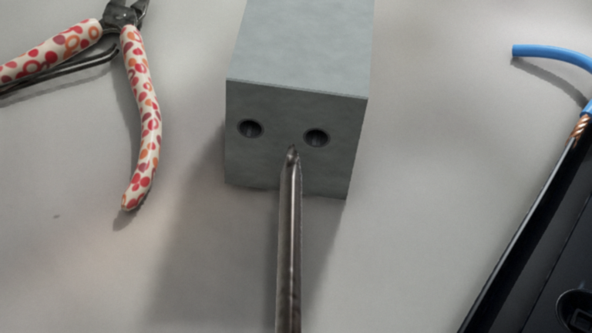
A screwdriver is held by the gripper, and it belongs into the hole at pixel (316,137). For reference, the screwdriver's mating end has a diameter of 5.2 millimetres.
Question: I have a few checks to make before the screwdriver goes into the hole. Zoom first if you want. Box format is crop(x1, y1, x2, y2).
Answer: crop(220, 60, 390, 230)
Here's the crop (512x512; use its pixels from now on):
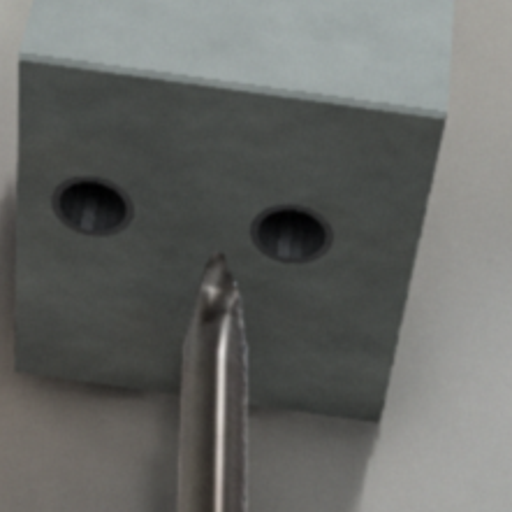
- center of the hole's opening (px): (291, 234)
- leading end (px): (217, 257)
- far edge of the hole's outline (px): (287, 258)
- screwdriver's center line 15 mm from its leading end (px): (215, 384)
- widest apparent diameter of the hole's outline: 68 px
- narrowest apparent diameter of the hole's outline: 48 px
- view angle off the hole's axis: 45.1 deg
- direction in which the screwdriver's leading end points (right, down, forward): [0.01, -0.69, 0.73]
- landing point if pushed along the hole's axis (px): (231, 166)

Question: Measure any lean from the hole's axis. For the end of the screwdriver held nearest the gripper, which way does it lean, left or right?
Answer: right

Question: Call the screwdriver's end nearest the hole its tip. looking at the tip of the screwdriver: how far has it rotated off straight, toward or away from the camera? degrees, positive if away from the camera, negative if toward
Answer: +4.4°

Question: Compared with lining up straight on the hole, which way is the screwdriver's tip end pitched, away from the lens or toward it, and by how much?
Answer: Away from the lens, 4.4°

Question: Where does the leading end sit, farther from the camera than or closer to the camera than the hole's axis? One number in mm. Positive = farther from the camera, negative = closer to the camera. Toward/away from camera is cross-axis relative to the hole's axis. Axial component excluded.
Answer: -7.3
